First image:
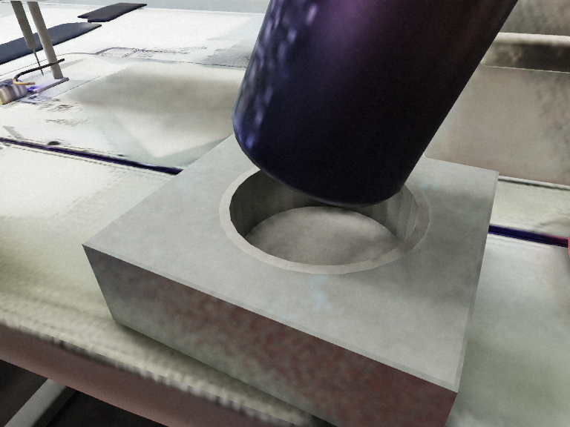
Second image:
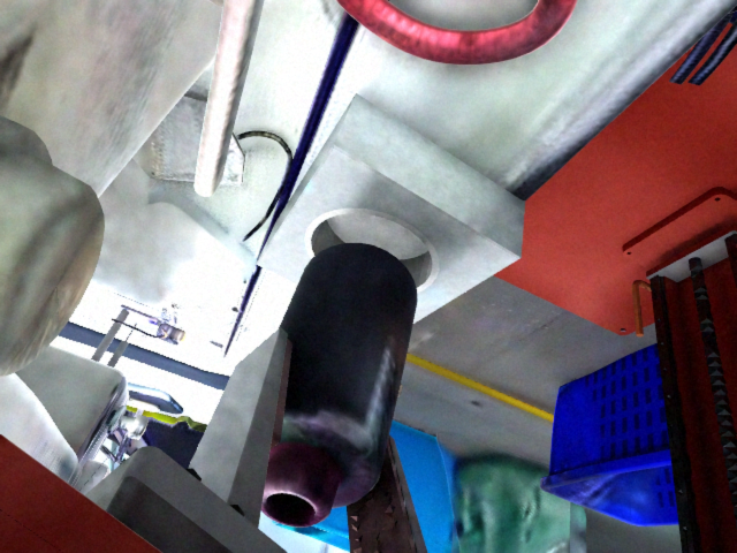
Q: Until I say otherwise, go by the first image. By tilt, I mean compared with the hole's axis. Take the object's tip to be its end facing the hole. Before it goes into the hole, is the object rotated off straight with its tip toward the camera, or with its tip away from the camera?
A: It's rotated with its tip away from the camera.

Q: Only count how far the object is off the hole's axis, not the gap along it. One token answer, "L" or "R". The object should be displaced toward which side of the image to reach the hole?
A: R

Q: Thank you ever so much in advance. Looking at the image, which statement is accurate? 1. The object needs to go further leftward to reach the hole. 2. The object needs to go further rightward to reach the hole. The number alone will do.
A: 2

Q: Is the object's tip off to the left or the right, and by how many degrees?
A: The left, 22°

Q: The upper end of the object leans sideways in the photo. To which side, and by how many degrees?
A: Right, 22°
